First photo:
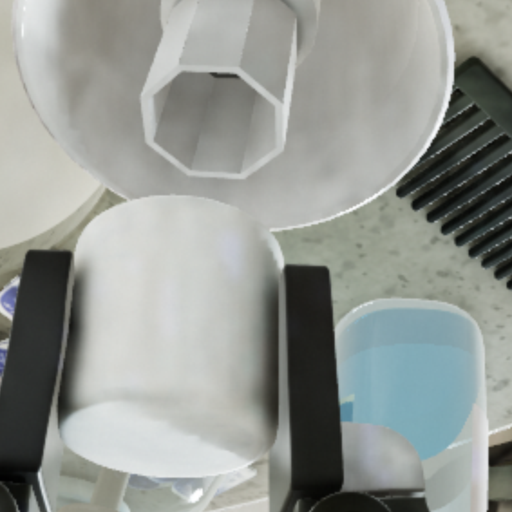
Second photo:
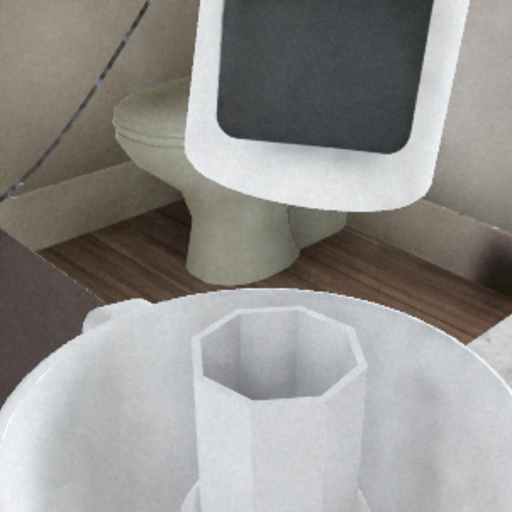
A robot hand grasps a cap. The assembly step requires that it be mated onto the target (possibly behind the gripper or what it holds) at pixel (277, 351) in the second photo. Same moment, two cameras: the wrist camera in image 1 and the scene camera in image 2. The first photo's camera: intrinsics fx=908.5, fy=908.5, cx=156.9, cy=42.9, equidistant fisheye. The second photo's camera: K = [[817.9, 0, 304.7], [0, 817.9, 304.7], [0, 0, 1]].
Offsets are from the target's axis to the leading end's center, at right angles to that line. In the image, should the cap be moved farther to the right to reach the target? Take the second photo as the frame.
No

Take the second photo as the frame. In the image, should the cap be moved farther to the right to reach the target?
No

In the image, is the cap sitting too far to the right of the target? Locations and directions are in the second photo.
Yes

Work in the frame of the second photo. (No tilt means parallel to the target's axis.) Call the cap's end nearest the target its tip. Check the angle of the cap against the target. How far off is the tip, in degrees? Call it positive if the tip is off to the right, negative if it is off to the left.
-7°

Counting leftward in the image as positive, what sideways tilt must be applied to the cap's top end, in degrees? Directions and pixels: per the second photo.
7°

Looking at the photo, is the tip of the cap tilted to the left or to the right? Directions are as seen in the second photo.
To the left.

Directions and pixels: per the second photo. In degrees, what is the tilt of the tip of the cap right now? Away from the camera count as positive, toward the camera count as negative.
-8°

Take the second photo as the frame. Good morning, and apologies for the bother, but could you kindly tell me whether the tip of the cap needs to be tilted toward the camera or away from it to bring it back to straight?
Away

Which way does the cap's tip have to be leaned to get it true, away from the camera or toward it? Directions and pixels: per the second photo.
Away
